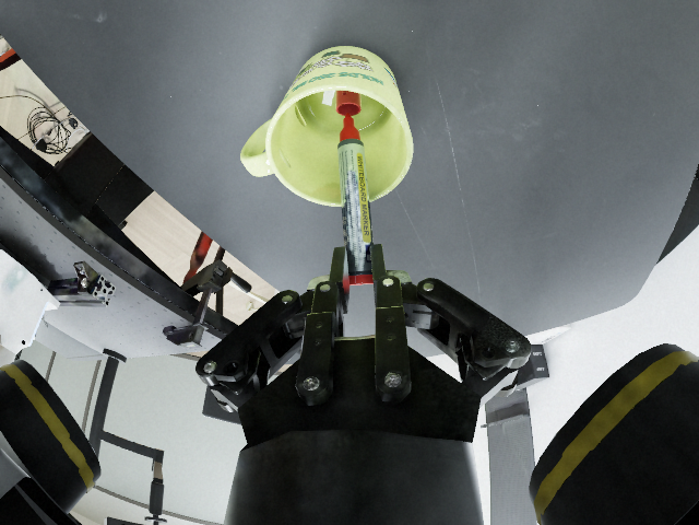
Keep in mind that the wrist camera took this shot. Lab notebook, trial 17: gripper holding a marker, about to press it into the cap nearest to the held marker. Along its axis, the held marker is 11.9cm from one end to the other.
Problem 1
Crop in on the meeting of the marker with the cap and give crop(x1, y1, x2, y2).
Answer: crop(300, 90, 410, 200)
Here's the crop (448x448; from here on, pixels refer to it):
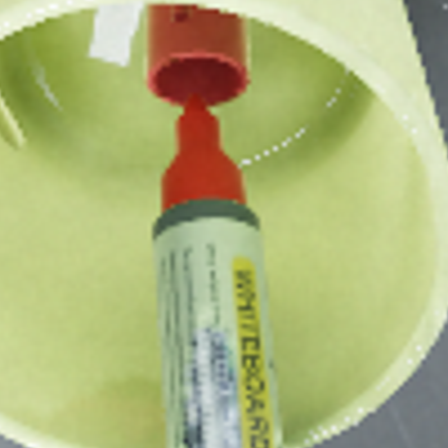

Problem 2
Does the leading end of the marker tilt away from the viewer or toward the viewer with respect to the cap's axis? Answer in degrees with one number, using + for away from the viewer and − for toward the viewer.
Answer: 0.8

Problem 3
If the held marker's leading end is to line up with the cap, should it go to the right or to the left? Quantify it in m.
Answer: Right, 0.0006 m

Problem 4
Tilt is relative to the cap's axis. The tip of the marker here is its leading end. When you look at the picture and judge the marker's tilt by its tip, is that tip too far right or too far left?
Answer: The tip is too far left.

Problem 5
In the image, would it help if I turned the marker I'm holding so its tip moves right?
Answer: Yes

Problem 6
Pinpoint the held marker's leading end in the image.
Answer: (194, 93)

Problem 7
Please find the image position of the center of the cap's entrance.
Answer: (197, 81)

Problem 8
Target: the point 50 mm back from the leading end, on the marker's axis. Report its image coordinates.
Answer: (217, 351)

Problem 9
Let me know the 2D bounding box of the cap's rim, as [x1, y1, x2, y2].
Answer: [153, 57, 242, 104]

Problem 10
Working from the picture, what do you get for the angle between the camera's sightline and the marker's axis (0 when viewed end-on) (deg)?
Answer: 55.8 degrees

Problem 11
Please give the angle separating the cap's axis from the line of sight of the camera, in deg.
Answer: 55.9 degrees

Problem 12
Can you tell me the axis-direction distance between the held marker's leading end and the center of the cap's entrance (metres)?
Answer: 0.0016 m

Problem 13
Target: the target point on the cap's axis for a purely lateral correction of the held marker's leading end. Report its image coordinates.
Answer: (198, 88)

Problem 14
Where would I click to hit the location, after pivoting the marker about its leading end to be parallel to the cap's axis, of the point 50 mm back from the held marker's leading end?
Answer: (199, 353)
